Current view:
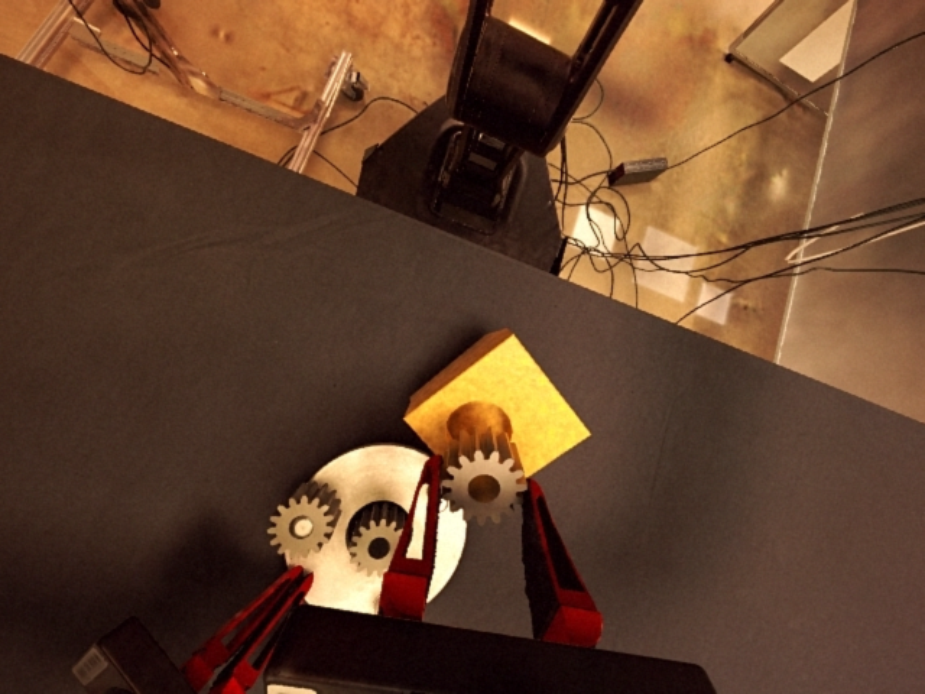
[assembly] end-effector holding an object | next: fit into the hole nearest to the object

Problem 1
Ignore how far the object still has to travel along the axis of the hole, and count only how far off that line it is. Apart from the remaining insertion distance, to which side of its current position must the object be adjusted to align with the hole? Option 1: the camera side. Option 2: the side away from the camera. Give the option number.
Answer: 1

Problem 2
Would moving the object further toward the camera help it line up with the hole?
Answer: Yes

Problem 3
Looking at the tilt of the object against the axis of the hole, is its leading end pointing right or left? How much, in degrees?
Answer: 0°

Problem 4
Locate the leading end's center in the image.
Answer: [481, 458]

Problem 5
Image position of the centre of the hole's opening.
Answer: [478, 432]

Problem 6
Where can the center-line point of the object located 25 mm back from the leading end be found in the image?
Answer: [483, 488]

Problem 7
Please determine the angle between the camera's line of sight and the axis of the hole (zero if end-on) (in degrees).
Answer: 28°

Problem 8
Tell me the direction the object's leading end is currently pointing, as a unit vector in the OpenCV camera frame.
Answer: [0.01, -0.22, 0.98]

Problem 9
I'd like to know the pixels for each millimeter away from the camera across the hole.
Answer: 1.4

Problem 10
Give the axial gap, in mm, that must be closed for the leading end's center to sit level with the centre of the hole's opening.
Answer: 26.0 mm
